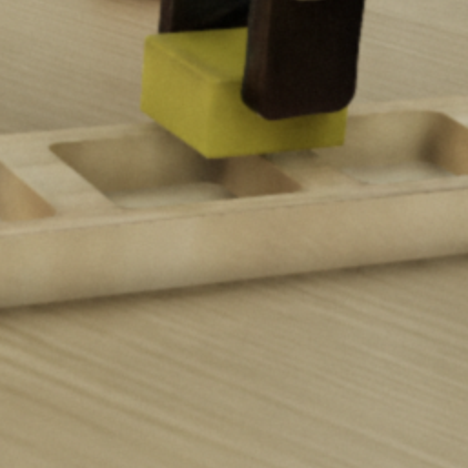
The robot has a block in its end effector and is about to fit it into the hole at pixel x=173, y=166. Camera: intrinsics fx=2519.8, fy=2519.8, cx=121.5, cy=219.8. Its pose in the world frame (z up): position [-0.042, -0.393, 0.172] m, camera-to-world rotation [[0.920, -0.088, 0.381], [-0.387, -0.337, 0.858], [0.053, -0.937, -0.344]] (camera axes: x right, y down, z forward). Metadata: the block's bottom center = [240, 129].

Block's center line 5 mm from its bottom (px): [242, 105]
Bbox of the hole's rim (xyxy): [41, 127, 311, 209]
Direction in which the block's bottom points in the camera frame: [-0.06, 0.94, 0.34]
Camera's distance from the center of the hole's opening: 48.8 cm
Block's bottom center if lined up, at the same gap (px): [174, 161]
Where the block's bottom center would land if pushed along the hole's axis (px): [240, 134]
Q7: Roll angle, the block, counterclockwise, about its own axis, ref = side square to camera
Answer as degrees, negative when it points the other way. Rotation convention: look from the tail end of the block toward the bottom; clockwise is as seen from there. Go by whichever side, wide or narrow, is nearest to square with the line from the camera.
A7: 28.5
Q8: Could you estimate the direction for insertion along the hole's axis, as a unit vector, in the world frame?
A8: [0.00, 0.00, -1.00]
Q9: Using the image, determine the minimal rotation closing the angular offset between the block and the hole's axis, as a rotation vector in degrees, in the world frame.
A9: [0, 0, 0]
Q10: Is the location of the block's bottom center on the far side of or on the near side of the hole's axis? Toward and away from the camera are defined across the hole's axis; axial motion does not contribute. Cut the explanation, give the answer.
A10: Far side
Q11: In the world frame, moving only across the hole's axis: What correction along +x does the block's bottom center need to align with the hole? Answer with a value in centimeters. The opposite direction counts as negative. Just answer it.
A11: -2.1
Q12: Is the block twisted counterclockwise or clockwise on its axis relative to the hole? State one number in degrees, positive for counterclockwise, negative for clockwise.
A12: 0.8
